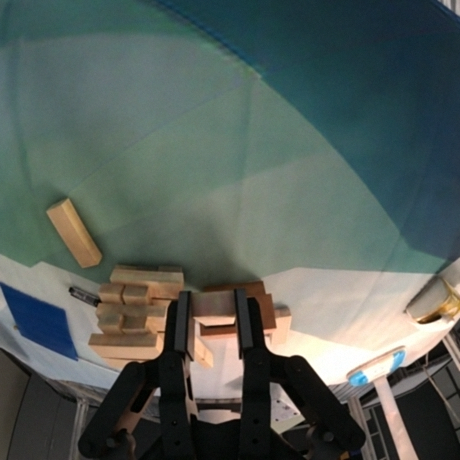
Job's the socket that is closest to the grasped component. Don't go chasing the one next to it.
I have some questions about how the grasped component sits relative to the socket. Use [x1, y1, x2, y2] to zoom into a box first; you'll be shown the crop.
[180, 250, 280, 350]
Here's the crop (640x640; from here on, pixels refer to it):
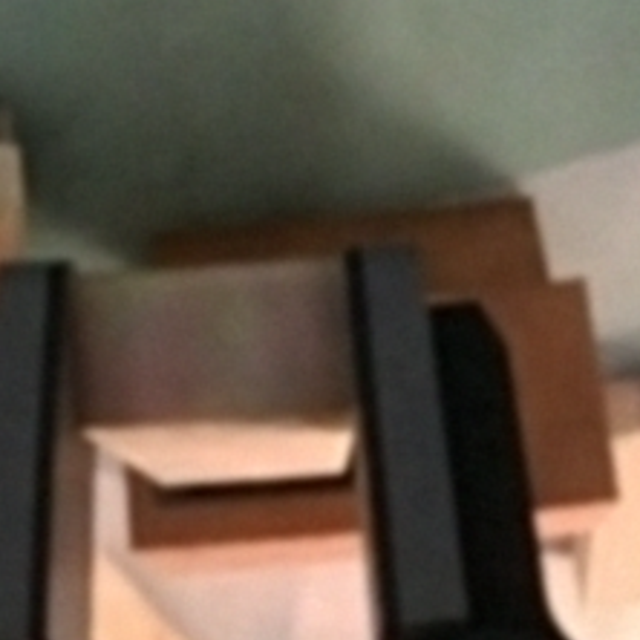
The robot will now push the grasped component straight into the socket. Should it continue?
No. Swing the grasped component's back end 3° to the left and 5° toward the top of the picture, pivoting on its leading end. Shift the grasped component 0.7 mm to the right. Then guide it straight in.
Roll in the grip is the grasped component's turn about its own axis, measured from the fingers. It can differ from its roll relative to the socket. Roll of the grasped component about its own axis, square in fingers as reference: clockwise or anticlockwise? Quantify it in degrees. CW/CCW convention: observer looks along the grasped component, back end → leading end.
anticlockwise, 1°
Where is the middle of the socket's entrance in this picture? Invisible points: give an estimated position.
[258, 436]
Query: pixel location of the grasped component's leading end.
[247, 426]
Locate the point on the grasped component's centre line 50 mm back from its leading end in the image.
[226, 380]
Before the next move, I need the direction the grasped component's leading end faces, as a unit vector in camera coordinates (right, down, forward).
[0.00, 0.44, 0.90]
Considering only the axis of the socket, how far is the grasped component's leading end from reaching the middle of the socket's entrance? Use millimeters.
Hard to tell when looking along the axis: probably 0 to 17 mm. A look from the side would help.
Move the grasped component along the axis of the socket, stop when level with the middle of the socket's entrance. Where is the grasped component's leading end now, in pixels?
[253, 438]
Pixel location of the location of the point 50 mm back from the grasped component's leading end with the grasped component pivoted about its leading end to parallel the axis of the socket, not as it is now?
[204, 335]
